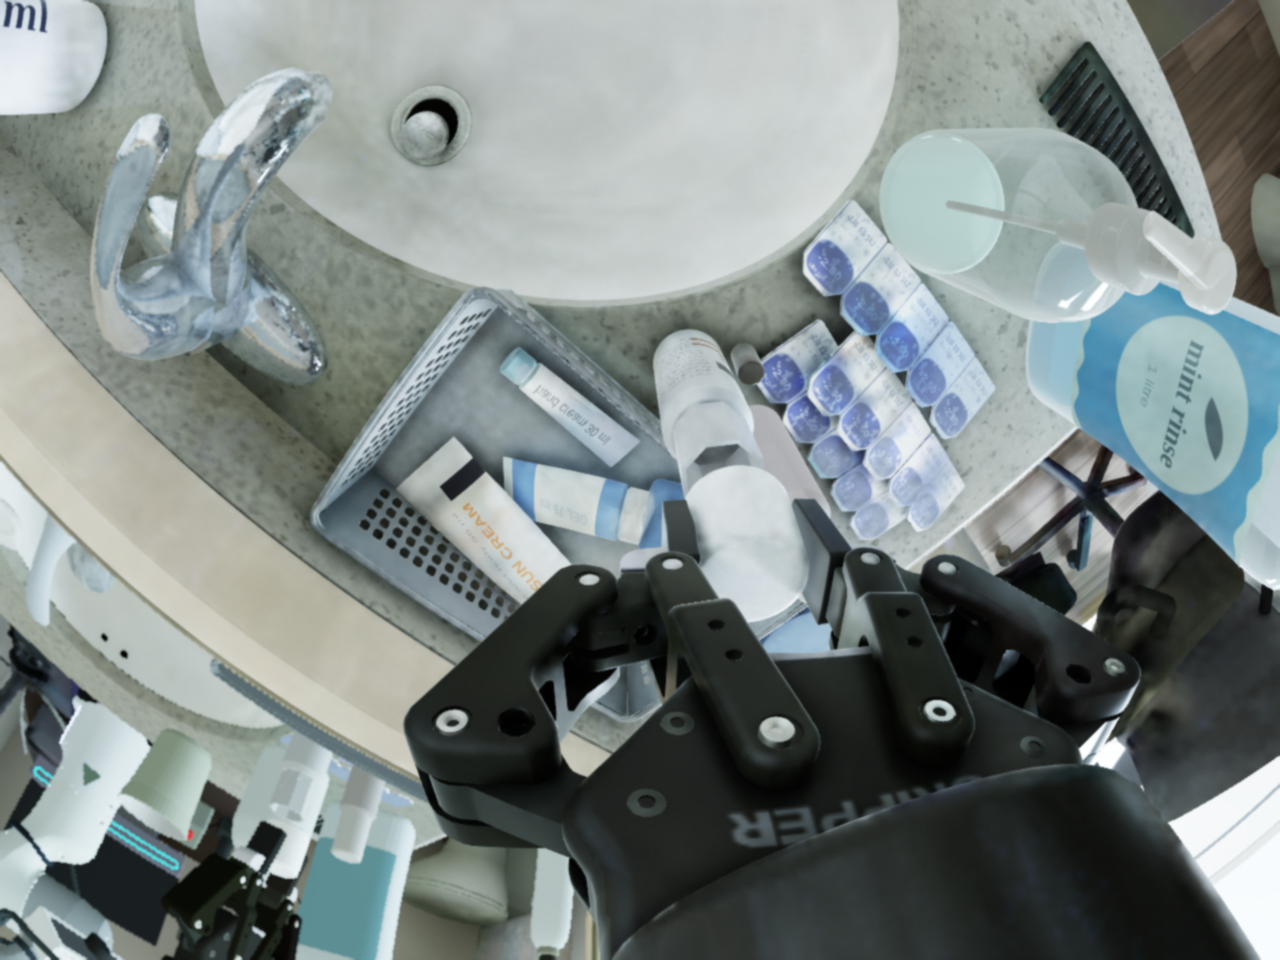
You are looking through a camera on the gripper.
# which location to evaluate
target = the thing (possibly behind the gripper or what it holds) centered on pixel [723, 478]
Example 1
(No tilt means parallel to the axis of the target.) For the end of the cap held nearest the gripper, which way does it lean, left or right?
left
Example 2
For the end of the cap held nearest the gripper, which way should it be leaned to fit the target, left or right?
right
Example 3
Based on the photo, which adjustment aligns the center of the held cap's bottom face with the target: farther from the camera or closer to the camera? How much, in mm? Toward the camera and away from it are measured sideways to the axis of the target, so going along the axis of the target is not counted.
5.0 mm closer
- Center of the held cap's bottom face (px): [735, 510]
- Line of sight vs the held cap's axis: 35°
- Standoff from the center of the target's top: 12.2 mm
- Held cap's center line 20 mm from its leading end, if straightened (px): [746, 548]
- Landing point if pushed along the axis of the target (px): [728, 490]
